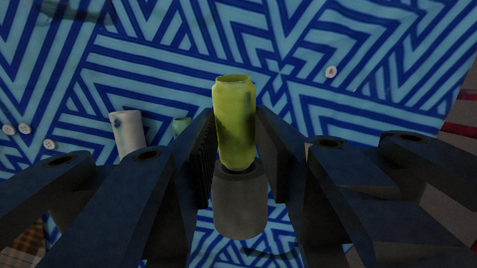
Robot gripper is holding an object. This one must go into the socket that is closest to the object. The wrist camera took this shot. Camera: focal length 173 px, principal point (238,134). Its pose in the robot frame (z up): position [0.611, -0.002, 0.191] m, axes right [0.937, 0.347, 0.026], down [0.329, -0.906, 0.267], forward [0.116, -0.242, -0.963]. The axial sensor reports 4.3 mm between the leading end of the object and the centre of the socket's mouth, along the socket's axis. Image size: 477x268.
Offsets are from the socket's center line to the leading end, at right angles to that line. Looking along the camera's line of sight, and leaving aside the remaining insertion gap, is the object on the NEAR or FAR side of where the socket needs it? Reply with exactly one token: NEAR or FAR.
NEAR

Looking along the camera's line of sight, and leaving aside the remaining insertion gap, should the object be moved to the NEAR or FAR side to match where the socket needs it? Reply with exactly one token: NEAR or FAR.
FAR

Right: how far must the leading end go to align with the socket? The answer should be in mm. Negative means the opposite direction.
0.7

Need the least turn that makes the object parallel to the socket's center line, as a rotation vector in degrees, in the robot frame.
[-14, -6, -1]

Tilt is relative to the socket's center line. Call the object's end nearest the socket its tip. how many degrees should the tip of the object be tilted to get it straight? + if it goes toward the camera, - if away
+15°

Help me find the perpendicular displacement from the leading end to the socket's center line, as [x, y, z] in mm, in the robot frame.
[0.6, 0.3, -2.5]

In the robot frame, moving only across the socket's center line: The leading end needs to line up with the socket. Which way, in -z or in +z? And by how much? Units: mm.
2.5 mm -z
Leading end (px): (237,161)
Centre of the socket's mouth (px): (238,165)
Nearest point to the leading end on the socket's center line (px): (238,160)
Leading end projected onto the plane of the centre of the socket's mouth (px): (237,167)
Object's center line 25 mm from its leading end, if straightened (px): (236,126)
